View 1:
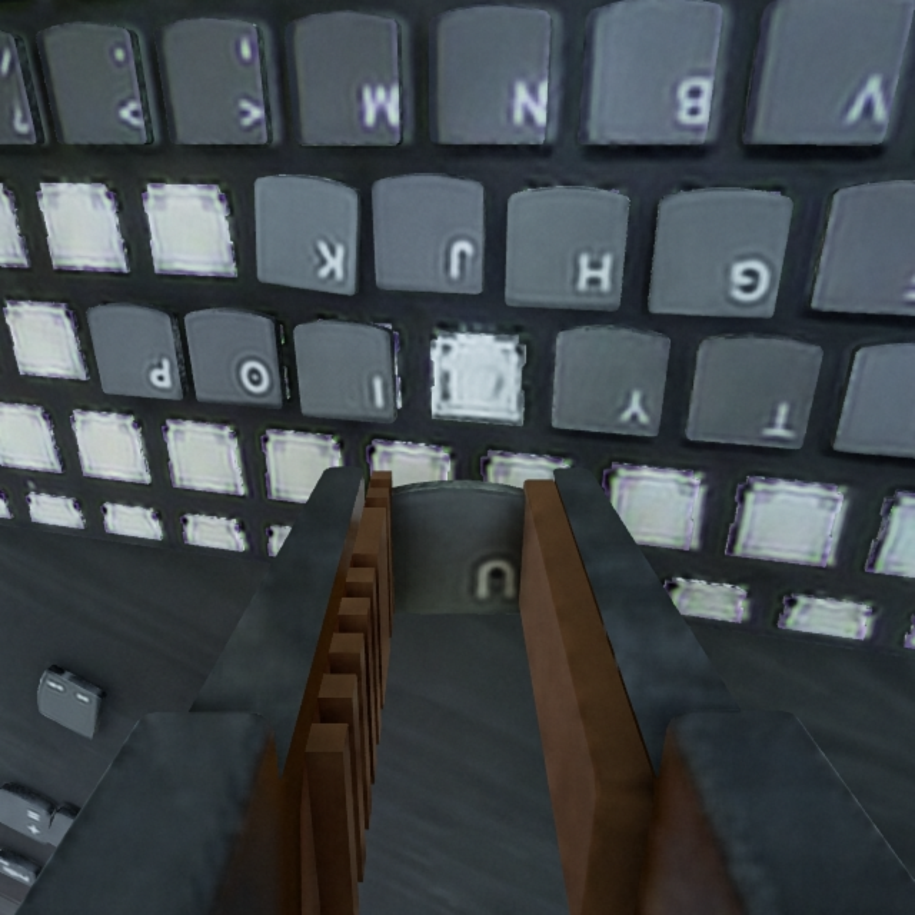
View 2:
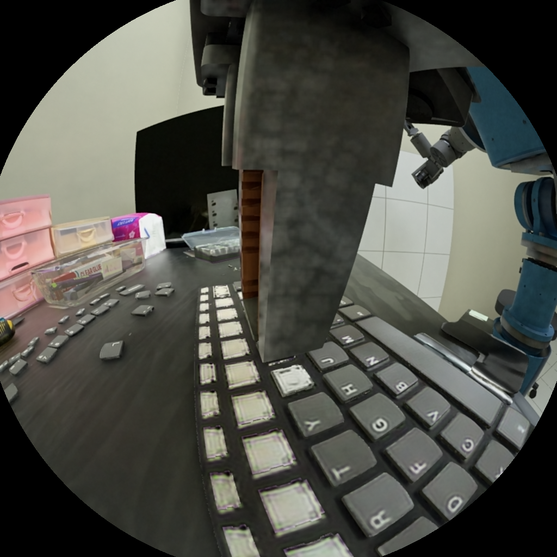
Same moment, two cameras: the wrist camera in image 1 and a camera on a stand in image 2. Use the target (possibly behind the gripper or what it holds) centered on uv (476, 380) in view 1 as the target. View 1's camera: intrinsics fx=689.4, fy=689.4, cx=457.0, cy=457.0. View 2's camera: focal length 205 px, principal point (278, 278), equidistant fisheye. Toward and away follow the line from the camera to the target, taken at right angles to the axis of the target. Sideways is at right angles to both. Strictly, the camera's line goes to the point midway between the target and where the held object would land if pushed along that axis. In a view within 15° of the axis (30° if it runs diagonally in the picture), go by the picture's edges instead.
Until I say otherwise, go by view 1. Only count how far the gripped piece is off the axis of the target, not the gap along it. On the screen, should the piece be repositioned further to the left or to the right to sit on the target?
It should be repositioned further to the left.
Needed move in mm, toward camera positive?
5 mm
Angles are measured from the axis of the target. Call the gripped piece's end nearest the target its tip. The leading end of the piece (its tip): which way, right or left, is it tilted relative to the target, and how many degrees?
Left, 13.4°
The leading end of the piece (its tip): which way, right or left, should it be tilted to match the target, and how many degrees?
Right, 13.4°
